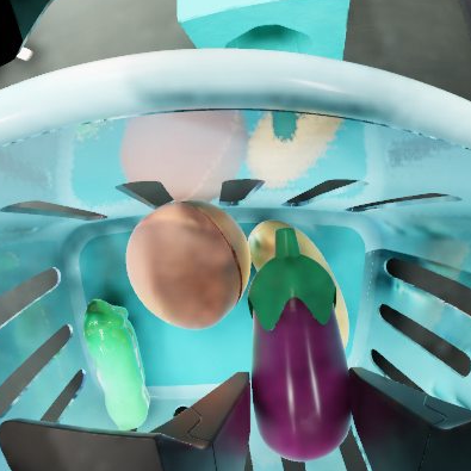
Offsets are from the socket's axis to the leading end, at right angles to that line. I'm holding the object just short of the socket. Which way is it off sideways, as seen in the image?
Left.
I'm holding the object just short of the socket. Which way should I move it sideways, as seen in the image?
Right.
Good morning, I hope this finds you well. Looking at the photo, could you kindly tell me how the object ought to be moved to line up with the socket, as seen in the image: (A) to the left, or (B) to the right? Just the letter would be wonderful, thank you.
B
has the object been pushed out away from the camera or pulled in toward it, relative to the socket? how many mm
pulled in toward the camera, 2 mm
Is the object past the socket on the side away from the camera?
No
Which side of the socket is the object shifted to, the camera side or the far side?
The camera side, 2 mm.
